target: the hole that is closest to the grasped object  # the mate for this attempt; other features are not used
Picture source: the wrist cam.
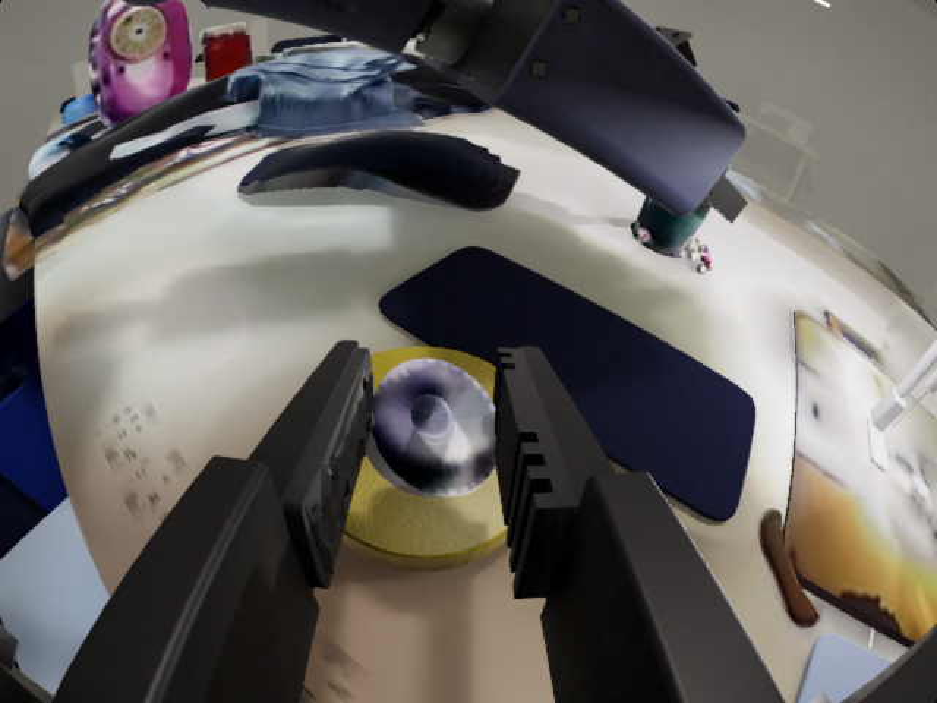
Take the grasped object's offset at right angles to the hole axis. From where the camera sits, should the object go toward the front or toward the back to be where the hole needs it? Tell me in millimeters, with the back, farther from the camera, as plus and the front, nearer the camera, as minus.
+14.7 mm
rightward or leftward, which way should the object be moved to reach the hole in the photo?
leftward
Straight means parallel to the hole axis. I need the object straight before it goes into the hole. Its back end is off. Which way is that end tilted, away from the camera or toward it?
Toward the camera.
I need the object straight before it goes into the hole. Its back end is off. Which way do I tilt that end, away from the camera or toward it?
Away from the camera.
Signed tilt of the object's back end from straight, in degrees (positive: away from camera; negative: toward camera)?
-27°
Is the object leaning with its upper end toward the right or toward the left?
Its upper end is leaning toward the left.
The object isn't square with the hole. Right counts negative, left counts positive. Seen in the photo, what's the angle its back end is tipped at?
3°
